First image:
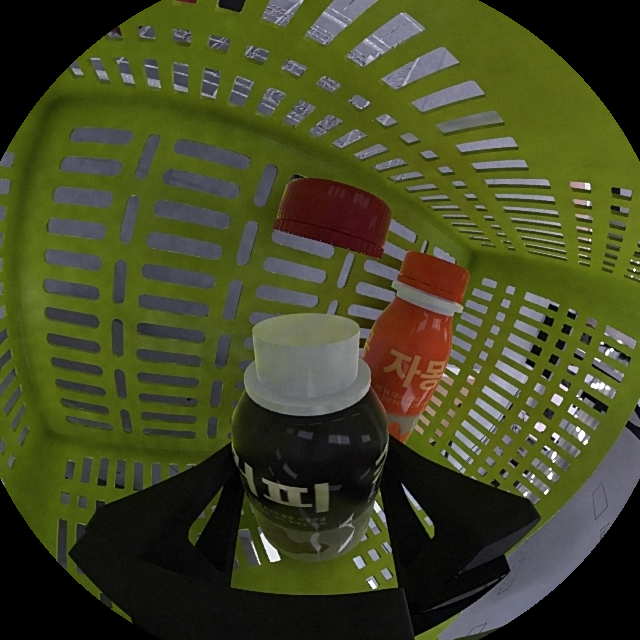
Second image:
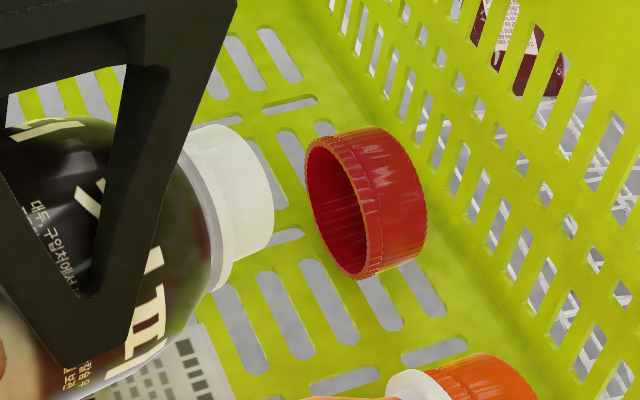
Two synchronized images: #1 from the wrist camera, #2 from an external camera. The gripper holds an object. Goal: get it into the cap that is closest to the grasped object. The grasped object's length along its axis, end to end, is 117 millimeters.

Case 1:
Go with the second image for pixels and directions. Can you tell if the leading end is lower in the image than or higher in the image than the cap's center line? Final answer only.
Higher

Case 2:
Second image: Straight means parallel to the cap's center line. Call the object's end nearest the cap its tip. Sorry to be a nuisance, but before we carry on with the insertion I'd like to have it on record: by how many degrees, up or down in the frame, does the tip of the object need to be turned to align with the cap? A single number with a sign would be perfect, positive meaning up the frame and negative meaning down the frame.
-4°

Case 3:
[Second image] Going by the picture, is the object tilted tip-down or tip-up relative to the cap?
tip-up

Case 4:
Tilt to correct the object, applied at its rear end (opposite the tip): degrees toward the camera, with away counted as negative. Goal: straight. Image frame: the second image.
-15°

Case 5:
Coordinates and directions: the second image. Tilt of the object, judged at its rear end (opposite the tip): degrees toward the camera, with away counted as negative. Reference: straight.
15°

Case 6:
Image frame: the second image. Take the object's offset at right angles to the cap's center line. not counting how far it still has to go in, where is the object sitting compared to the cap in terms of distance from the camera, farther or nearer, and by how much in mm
nearer, 5.7 mm
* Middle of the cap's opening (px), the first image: (327, 243)
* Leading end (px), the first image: (305, 326)
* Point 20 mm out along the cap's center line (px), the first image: (312, 296)
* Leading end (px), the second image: (232, 188)
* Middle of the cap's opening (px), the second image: (335, 210)
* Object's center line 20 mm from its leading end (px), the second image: (165, 214)
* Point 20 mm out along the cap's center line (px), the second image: (266, 232)
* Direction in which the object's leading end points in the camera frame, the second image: [0.76, -0.32, 0.57]
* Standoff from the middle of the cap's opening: 26.9 mm
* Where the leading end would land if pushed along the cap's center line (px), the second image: (327, 160)
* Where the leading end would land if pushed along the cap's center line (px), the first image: (328, 242)

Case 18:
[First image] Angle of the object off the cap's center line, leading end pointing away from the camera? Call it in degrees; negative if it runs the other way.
1
